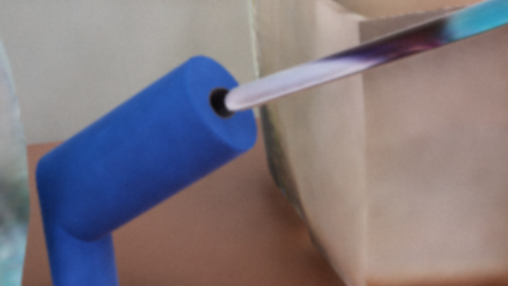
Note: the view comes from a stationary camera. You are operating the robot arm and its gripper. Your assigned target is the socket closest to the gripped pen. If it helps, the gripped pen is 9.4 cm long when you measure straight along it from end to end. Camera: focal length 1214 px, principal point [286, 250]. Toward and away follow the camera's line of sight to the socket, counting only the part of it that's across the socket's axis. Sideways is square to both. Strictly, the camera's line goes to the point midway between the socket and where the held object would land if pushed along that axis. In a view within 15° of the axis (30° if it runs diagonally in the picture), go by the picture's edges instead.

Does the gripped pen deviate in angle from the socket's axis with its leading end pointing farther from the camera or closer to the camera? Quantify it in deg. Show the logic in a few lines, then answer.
If it were straight, the gripped pen would be seen about 64° from end-on
It's seen about 69° from end-on
Its back end leans 69 - 64 = 5° farther from the camera, so its leading end points closer to the camera
Answer: 5° closer
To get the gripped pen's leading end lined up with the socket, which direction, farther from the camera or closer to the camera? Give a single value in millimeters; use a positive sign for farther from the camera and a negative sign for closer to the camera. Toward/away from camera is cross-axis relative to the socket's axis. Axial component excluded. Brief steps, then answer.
Leading end at [230, 101], socket at [223, 102]
Gap along the axis ≈ 3.4 mm
Pushed straight in, it lands at [216, 110]
Its miss has a component of 9.7 px closer to the camera
Scale that way ≈ 2.43 px/mm
Offset = 9.7 / 2.43 = 4.0 mm
Answer: 4.0
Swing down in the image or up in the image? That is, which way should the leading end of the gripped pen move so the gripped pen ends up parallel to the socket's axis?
down
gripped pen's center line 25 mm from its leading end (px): [355, 58]
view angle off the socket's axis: 63°
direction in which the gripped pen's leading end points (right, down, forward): [-0.90, 0.27, 0.35]
